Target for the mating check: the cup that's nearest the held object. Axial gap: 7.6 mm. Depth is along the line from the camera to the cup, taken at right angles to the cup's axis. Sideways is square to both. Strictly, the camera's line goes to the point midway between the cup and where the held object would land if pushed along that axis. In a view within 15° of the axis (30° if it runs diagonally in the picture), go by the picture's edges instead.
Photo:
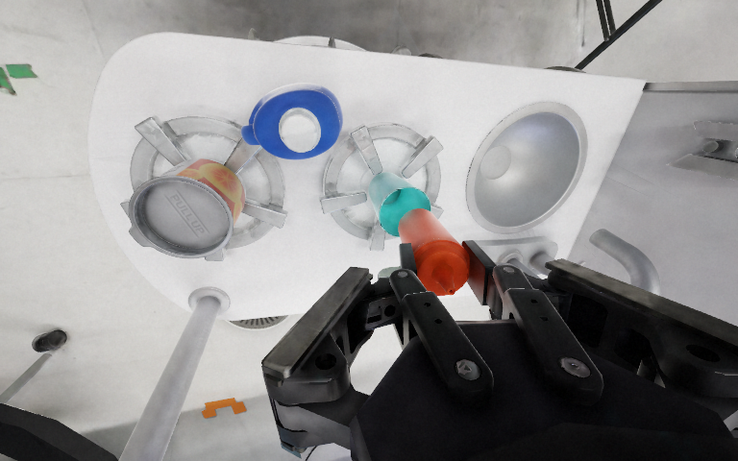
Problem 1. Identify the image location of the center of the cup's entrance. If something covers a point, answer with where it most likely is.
(405, 213)
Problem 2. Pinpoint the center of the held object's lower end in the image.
(418, 227)
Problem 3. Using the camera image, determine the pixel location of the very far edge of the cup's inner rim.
(419, 230)
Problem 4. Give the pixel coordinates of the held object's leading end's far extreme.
(429, 242)
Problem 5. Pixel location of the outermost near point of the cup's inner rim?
(390, 195)
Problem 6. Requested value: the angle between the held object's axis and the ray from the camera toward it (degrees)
18.2
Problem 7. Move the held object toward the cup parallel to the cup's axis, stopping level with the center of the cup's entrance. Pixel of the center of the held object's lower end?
(415, 224)
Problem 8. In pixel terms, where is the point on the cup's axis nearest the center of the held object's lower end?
(408, 216)
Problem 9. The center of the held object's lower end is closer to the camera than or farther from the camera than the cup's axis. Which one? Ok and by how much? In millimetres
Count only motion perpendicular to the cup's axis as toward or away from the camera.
15 mm farther
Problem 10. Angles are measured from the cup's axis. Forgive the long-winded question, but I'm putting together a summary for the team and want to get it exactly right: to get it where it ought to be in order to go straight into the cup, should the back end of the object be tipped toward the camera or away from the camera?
Away
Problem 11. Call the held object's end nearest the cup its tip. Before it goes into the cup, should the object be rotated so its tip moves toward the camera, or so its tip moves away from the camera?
It should be rotated so its tip moves toward the camera.
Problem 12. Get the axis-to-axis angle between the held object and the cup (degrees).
17.2
